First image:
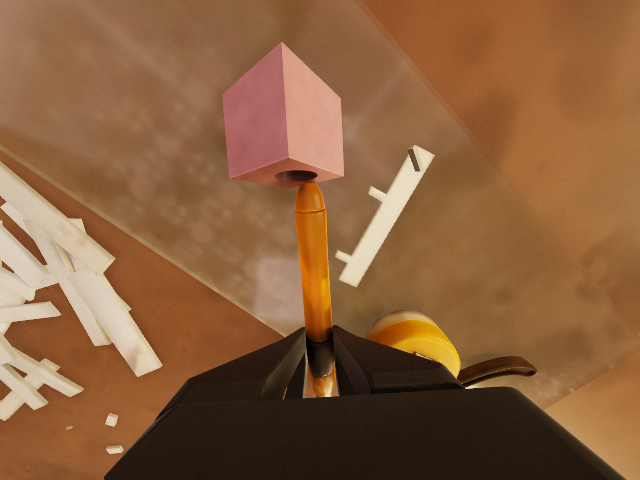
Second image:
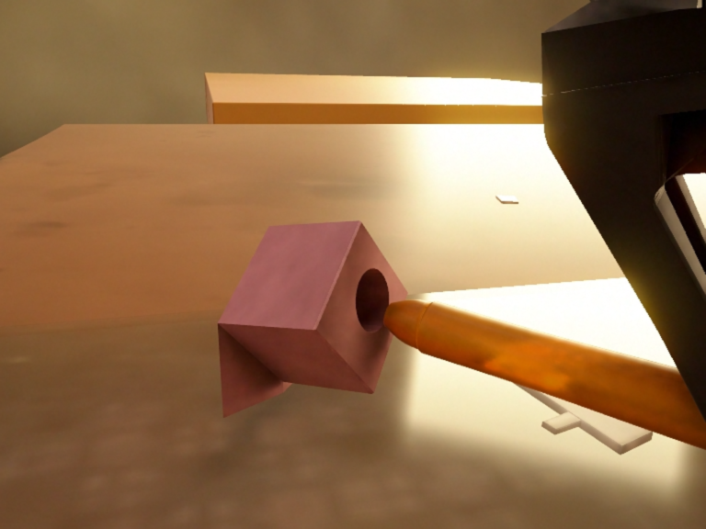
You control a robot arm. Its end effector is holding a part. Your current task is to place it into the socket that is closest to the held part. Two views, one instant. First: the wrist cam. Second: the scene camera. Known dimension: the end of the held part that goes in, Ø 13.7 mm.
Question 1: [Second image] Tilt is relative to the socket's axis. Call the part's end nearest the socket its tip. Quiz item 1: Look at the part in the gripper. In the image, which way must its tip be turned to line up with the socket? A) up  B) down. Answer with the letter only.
B
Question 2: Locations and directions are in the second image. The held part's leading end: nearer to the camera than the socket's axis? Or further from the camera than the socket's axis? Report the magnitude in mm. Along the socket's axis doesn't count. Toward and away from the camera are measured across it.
further, 5.8 mm
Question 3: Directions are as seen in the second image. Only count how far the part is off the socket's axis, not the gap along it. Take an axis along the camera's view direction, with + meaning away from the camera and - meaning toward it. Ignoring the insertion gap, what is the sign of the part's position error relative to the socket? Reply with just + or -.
+
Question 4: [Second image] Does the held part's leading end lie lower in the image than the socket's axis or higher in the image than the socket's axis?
lower
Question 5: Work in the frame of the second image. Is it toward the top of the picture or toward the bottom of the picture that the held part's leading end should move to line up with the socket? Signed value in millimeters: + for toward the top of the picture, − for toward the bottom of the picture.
3.5
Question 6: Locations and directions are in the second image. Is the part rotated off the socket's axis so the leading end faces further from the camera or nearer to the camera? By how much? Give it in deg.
nearer, 6°
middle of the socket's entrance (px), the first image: (296, 176)
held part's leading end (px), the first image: (308, 182)
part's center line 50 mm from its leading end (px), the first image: (315, 287)
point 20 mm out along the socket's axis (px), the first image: (299, 228)
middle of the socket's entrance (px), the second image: (373, 300)
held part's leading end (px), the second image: (389, 314)
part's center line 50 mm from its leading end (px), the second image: (587, 375)
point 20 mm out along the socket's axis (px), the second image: (445, 302)
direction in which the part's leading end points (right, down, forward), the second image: [-0.85, -0.23, 0.47]
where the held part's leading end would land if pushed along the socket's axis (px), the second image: (384, 314)
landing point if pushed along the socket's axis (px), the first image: (308, 179)
